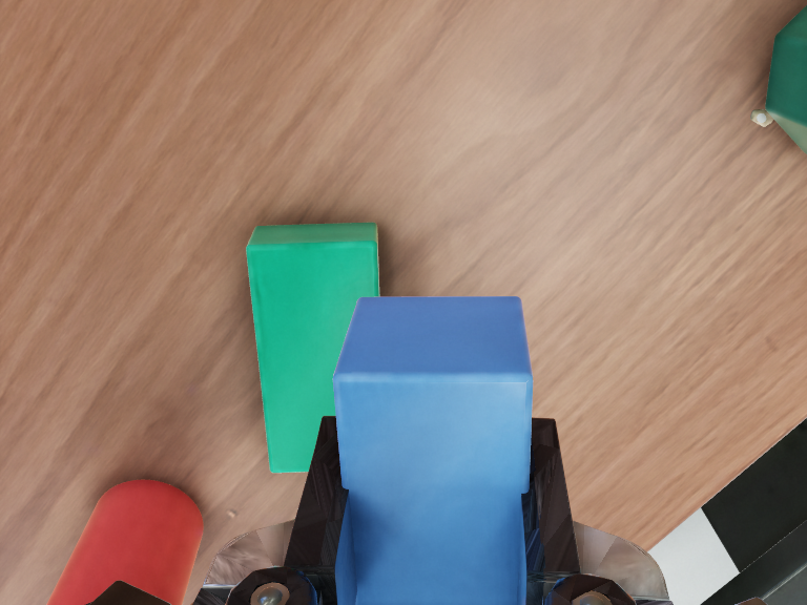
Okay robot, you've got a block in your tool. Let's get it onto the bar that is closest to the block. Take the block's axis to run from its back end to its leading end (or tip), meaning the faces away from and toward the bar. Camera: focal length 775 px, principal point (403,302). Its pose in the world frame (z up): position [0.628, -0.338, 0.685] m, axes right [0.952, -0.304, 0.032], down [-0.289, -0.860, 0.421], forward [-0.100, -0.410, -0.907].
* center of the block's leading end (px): (441,434)
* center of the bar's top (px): (319,366)
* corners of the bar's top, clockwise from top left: (242,245), (377,241), (386,471), (269,475)
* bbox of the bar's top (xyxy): [242, 241, 386, 475]
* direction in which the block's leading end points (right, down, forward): [0.07, -0.42, 0.90]
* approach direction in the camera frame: [-0.03, -0.42, 0.91]
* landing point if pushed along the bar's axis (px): (431,355)
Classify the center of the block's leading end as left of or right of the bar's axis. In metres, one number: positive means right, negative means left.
0.026
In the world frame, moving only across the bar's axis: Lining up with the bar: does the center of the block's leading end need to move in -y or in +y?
+y
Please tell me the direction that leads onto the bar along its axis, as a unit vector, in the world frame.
[0.00, 0.00, -1.00]
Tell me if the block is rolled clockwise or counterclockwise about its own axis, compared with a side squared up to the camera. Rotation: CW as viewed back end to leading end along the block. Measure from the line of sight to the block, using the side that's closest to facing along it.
counterclockwise
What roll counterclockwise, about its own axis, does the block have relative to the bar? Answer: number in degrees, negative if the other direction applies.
1
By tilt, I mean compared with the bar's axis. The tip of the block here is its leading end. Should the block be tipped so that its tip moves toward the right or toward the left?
Its tip should move toward the left.
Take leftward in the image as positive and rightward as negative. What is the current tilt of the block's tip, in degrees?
-6°
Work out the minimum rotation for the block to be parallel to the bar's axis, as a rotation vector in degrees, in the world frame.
[2, 6, 0]
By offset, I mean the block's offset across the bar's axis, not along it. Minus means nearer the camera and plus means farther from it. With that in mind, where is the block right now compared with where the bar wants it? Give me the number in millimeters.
-3 mm
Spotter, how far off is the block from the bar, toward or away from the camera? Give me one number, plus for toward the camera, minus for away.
+3 mm
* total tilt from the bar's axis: 6°
